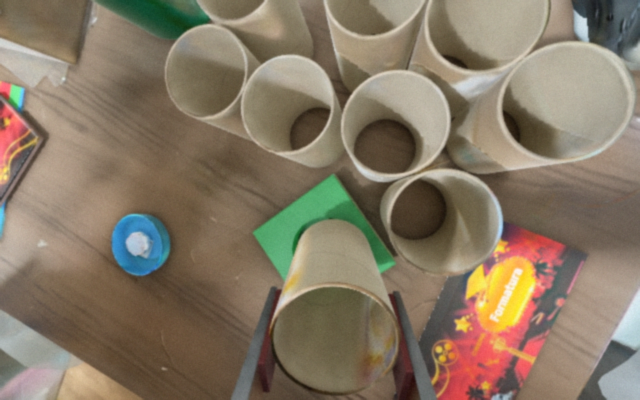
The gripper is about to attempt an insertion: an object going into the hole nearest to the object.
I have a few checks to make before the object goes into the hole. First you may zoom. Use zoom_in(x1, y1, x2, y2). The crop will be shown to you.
zoom_in(210, 170, 440, 400)
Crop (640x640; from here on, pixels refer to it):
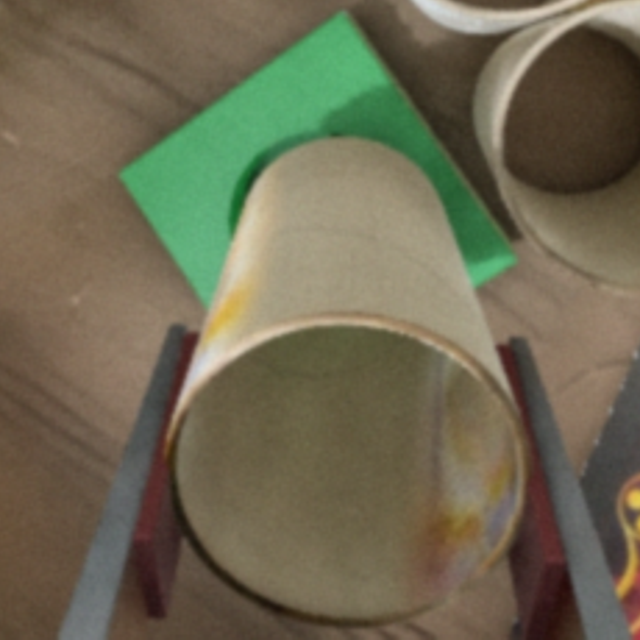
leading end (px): [343, 235]
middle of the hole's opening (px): [319, 225]
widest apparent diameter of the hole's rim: 190 px
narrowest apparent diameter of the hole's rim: 181 px
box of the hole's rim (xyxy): [229, 132, 413, 318]
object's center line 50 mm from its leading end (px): [344, 327]
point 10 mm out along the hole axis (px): [314, 232]

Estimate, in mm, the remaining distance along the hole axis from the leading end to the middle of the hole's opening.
Unclear from this far: about 2 to 27 mm. A closer look would settle it.
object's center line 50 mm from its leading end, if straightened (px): [312, 289]
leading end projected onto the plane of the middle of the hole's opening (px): [352, 219]

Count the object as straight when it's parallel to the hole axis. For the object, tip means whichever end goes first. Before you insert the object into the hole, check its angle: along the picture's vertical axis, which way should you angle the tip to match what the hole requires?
Down

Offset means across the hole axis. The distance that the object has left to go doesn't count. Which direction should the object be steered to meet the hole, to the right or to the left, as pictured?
It should be steered to the left.

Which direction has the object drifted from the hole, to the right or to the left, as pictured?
It has drifted to the right.

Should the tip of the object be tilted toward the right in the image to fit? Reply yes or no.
yes

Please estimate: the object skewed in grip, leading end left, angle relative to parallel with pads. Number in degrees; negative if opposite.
0
